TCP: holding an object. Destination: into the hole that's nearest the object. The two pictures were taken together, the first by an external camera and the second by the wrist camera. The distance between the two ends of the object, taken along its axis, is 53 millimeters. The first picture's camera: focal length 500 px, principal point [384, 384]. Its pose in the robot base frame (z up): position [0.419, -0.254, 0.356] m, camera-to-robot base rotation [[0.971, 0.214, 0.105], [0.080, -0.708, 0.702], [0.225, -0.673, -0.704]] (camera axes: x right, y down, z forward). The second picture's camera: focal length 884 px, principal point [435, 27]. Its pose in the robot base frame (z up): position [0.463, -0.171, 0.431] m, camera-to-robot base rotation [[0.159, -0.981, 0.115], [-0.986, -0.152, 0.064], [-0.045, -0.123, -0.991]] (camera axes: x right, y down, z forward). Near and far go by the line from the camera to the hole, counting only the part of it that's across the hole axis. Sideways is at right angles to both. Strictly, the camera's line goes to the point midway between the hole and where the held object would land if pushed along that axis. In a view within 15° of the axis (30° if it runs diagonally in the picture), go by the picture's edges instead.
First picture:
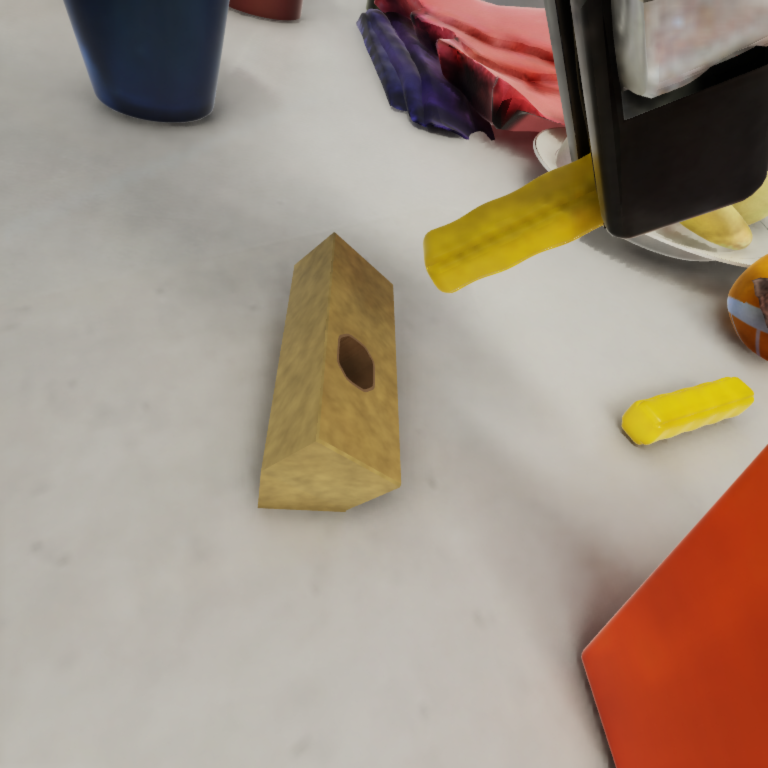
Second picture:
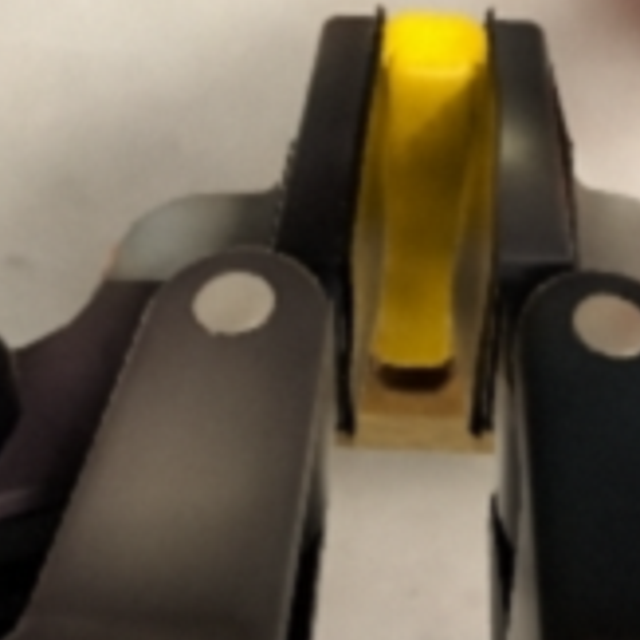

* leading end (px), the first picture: [430, 267]
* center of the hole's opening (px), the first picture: [356, 362]
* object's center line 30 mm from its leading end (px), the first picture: [584, 195]
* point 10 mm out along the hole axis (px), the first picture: [388, 342]
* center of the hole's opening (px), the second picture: [414, 355]
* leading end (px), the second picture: [413, 339]
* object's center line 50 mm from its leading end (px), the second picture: [432, 56]
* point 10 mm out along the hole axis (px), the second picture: [416, 330]
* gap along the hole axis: 30 mm
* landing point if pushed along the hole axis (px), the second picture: [409, 415]
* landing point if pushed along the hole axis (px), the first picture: [326, 339]
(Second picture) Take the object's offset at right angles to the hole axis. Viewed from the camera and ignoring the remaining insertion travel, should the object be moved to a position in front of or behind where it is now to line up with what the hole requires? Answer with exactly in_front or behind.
behind
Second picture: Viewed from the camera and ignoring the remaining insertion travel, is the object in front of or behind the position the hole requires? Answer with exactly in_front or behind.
in_front
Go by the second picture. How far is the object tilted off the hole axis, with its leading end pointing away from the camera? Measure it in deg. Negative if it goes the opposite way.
-10.9
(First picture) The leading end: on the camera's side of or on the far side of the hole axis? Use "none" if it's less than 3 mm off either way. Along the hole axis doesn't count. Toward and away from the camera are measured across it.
camera's side
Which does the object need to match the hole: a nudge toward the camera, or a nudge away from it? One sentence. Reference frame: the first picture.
It needs a nudge away from the camera.
